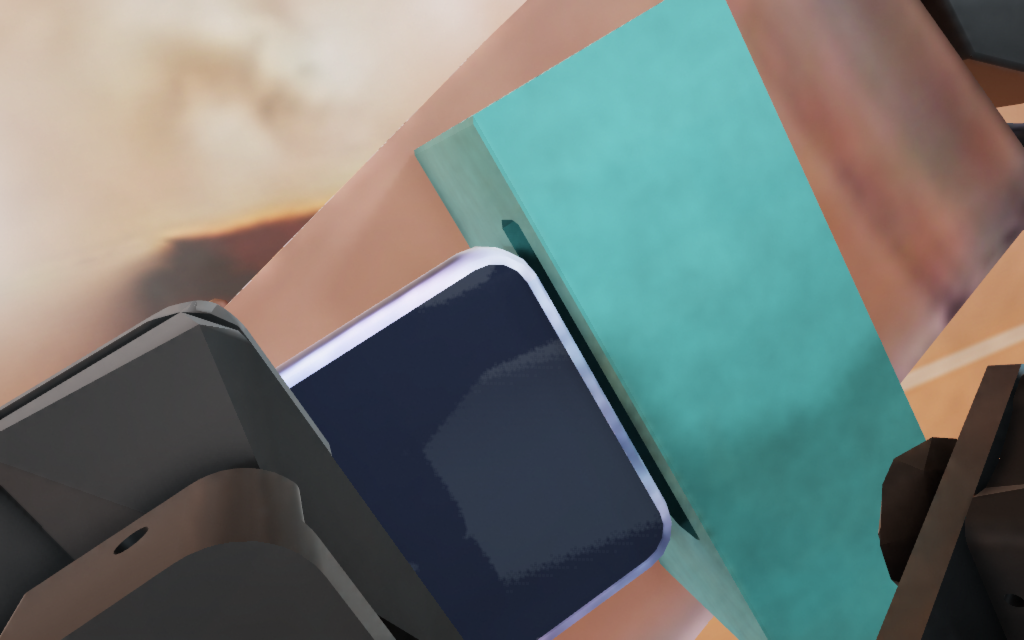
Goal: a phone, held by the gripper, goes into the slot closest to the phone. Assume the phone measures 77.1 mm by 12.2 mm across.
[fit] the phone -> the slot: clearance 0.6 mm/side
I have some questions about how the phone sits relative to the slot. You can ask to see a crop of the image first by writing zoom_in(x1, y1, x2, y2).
zoom_in(370, 70, 940, 640)
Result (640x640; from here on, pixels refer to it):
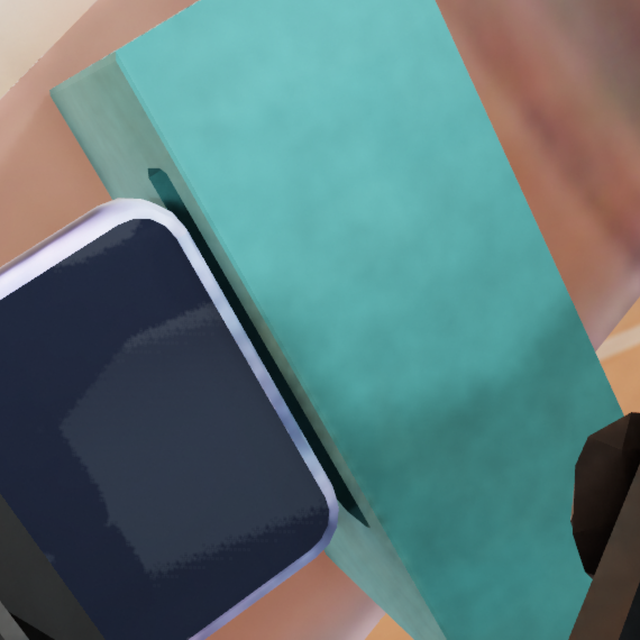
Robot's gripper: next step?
Roll the phone 2° counterclockwise, as seen from its tail end. Then slide it straight in.
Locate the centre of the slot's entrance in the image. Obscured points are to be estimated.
(260, 354)
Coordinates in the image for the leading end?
(255, 359)
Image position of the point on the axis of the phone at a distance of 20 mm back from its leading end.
(164, 421)
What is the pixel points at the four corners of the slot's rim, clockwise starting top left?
(142, 168), (163, 168), (373, 532), (339, 504)
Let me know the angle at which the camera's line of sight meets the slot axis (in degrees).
78
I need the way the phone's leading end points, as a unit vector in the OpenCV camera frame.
[0.83, -0.54, 0.15]
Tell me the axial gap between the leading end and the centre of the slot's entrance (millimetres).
1.2
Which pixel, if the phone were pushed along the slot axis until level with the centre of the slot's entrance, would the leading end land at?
(261, 355)
